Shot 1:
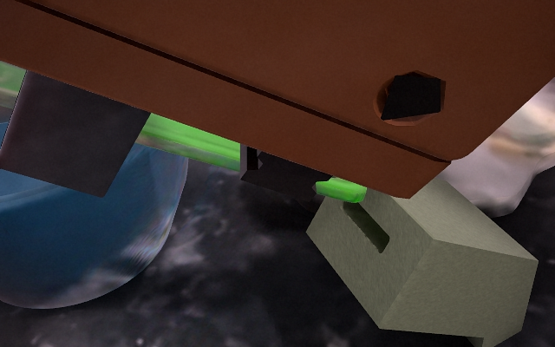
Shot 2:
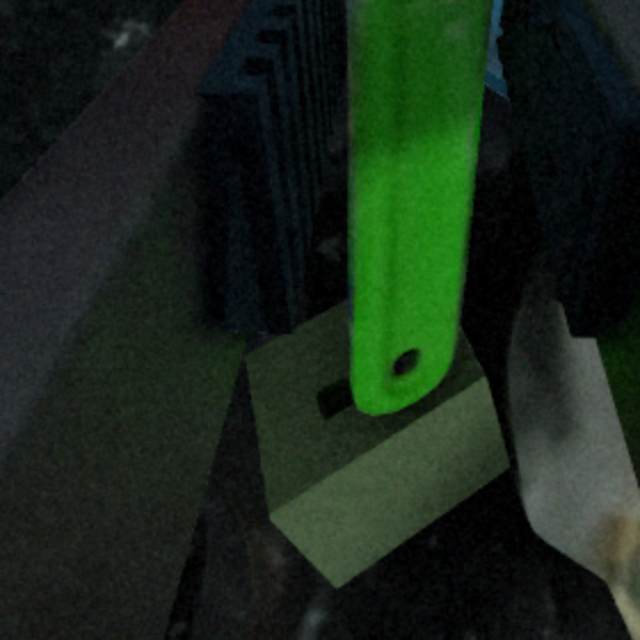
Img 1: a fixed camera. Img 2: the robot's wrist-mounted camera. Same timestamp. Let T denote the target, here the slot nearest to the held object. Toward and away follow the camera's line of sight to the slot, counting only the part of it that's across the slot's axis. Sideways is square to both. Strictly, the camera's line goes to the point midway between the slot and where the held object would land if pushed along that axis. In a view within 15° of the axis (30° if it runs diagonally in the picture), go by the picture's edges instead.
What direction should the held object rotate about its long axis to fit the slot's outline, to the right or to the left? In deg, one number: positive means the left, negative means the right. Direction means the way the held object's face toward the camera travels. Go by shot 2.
3
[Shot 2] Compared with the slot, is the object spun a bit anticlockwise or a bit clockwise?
anticlockwise
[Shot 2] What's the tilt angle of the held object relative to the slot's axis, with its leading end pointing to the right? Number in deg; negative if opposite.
-17
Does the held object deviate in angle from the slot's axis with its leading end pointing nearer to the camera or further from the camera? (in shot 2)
nearer
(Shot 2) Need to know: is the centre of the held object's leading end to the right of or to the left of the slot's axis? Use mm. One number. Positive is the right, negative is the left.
3
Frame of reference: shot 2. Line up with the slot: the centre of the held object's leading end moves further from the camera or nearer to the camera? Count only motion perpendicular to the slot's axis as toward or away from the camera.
further
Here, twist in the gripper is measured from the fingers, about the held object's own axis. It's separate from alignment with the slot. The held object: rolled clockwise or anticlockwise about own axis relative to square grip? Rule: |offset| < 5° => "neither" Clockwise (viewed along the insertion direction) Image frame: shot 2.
anticlockwise
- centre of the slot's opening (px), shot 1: (363, 221)
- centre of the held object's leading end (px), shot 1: (363, 188)
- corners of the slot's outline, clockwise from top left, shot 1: (348, 191), (391, 238), (381, 255), (339, 207)
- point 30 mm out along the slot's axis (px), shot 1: (274, 203)
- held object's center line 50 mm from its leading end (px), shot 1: (182, 135)
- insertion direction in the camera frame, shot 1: [0.80, 0.19, 0.57]
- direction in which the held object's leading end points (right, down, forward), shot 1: [0.92, 0.26, 0.29]
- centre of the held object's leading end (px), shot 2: (404, 398)
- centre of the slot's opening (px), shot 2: (373, 374)
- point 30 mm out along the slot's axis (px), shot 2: (330, 287)
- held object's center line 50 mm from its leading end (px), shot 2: (416, 168)
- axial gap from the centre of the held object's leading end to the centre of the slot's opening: 3 mm
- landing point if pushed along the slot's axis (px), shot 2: (407, 405)
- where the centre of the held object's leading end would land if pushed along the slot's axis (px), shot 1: (370, 190)
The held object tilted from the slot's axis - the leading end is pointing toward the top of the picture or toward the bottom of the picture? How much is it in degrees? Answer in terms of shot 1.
down, 3°
